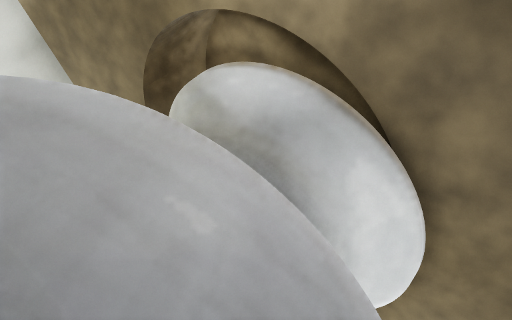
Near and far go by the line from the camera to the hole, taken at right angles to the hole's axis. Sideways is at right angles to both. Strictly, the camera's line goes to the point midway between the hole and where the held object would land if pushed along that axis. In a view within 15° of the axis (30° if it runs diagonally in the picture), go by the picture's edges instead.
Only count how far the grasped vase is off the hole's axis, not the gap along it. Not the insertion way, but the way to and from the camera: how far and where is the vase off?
12.0 mm too close to the camera

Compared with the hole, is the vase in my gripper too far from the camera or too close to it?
It's too close to the camera.

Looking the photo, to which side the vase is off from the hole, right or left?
Right

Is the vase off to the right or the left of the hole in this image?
The right
